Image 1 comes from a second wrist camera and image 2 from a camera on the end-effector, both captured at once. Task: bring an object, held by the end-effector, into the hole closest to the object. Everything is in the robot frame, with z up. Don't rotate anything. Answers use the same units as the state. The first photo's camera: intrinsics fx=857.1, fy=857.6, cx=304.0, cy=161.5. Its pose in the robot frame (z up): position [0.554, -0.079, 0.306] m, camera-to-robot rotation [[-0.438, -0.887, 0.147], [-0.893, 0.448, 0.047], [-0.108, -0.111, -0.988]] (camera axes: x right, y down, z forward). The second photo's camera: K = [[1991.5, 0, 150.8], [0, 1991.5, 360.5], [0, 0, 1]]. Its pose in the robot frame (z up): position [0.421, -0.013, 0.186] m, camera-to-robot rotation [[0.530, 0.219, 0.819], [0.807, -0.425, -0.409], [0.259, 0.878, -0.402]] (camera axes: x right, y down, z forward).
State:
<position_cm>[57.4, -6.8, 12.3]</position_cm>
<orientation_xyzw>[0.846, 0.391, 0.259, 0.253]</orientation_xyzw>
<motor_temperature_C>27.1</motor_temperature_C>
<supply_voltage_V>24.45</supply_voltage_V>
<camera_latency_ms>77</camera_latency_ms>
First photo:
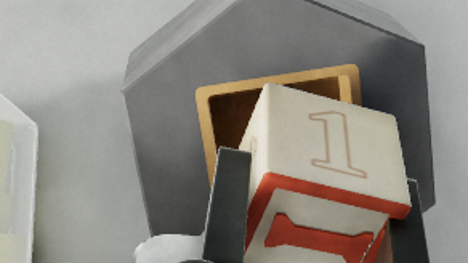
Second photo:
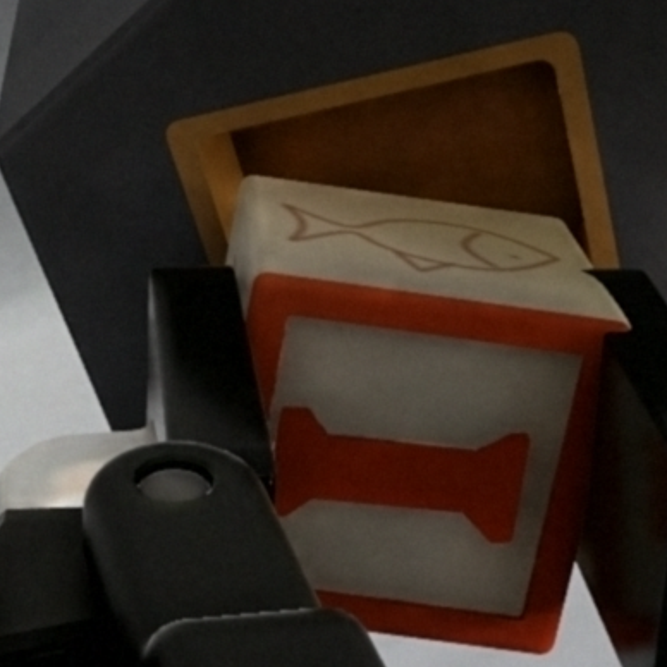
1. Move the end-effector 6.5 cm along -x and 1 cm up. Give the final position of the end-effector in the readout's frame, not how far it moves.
[50.9, -6.8, 13.3]

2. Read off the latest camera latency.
77 ms

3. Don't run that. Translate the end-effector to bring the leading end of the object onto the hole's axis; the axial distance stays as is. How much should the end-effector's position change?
[-0.2, 0.6, -0.1]
